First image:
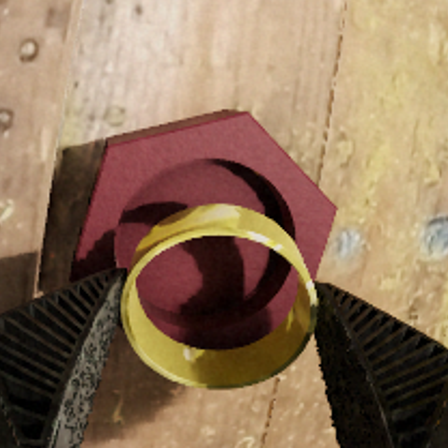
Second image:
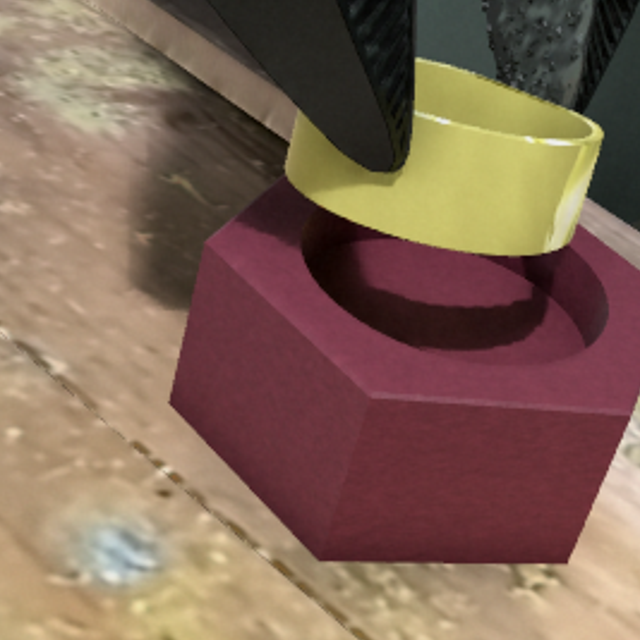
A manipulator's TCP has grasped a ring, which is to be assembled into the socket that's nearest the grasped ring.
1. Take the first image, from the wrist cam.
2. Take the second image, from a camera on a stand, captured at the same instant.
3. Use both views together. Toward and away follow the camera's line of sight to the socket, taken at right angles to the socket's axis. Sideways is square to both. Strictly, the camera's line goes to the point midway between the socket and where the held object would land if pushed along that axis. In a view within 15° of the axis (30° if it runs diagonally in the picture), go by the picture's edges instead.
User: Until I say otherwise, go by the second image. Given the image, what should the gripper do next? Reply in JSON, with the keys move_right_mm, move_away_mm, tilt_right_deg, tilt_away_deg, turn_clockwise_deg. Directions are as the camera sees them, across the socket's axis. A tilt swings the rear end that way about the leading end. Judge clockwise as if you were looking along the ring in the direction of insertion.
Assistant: {"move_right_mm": 8.4, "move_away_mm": -2.5, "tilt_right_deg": 2, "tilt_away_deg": -12, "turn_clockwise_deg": 0}
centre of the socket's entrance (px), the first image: (207, 247)
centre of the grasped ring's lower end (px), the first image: (217, 283)
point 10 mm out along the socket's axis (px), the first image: (213, 256)
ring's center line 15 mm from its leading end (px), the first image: (218, 306)
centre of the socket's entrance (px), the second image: (460, 269)
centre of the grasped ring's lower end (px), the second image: (432, 201)
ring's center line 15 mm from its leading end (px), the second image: (453, 122)
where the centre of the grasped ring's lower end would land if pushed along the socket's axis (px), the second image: (417, 248)
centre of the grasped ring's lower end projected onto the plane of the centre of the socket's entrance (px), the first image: (210, 273)
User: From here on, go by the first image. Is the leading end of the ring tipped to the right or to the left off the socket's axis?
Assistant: right
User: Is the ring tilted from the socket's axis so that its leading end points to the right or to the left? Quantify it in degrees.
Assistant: 12 degrees right
